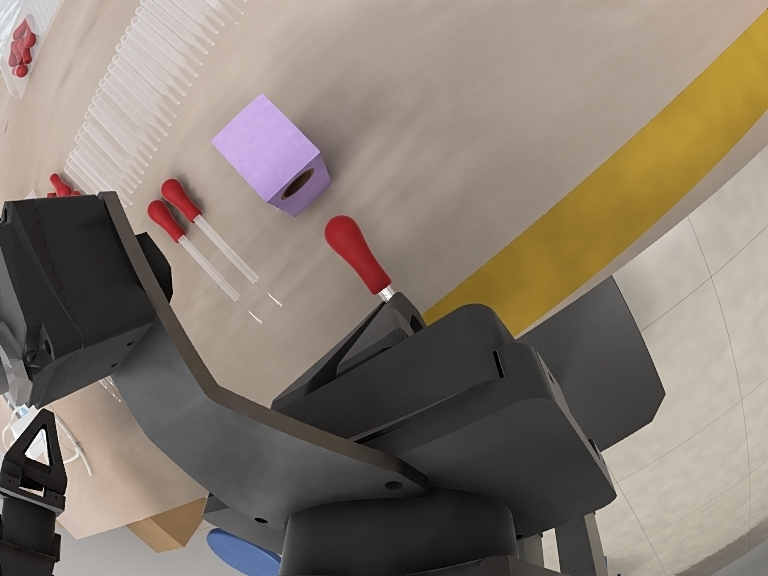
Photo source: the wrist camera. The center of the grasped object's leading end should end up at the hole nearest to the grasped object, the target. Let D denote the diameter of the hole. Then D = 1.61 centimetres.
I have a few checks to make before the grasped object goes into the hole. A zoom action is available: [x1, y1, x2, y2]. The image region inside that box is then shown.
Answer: [260, 100, 460, 300]
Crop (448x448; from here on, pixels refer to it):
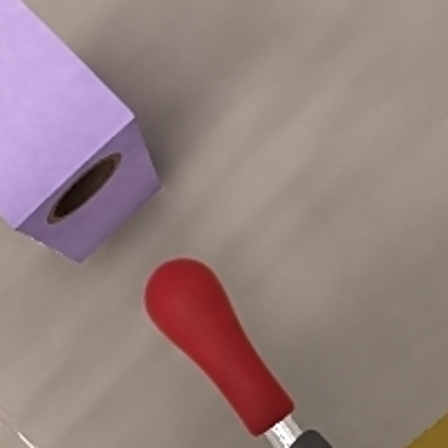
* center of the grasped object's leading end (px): (159, 265)
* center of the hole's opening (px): (84, 188)
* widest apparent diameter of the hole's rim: 83 px
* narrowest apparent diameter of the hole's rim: 20 px
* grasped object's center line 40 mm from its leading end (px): (282, 431)
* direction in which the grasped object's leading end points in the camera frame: [-0.59, -0.80, -0.12]
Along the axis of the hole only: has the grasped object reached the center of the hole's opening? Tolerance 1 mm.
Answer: no
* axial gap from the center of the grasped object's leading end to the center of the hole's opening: 21 mm
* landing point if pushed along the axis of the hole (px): (86, 187)
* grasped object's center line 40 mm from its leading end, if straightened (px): (301, 416)
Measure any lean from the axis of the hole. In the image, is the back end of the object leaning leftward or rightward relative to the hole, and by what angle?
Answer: Leftward, 7°
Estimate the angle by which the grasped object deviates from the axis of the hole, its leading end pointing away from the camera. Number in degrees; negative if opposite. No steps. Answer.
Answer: 0
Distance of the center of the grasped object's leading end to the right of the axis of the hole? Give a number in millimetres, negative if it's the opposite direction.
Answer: 0
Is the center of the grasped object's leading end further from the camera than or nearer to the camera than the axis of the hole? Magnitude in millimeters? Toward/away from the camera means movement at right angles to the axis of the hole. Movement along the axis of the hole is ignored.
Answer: 0 mm
